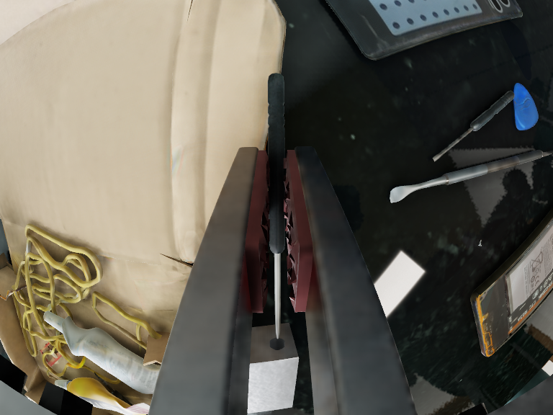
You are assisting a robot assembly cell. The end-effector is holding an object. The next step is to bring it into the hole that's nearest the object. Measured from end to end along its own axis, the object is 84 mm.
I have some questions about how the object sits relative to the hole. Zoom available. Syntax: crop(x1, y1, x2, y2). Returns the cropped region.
crop(230, 260, 360, 390)
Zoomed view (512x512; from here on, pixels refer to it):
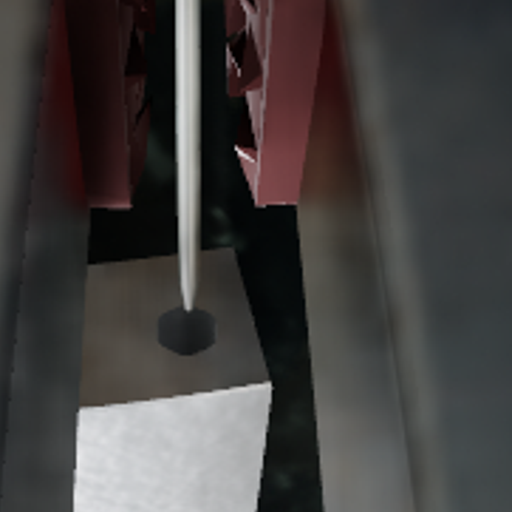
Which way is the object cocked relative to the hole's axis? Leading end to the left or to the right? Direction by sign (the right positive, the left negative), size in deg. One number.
0.7
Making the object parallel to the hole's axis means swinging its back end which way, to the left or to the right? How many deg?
0.7 degrees right
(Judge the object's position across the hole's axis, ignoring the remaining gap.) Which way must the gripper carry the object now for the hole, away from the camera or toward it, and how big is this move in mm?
Toward the camera, 1.7 mm.
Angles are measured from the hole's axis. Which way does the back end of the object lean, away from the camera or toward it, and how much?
Away from the camera, 16.9 degrees.
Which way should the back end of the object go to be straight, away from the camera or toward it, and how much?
Toward the camera, 16.9 degrees.
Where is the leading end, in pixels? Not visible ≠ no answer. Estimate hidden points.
[189, 308]
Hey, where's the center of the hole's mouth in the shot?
[186, 330]
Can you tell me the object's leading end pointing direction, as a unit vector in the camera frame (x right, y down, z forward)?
[0.01, 0.99, 0.16]
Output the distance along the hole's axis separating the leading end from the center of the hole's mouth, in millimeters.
1.0
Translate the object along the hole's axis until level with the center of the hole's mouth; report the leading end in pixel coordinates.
[189, 314]
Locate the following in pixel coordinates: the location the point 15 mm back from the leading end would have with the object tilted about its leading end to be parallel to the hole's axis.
[190, 198]
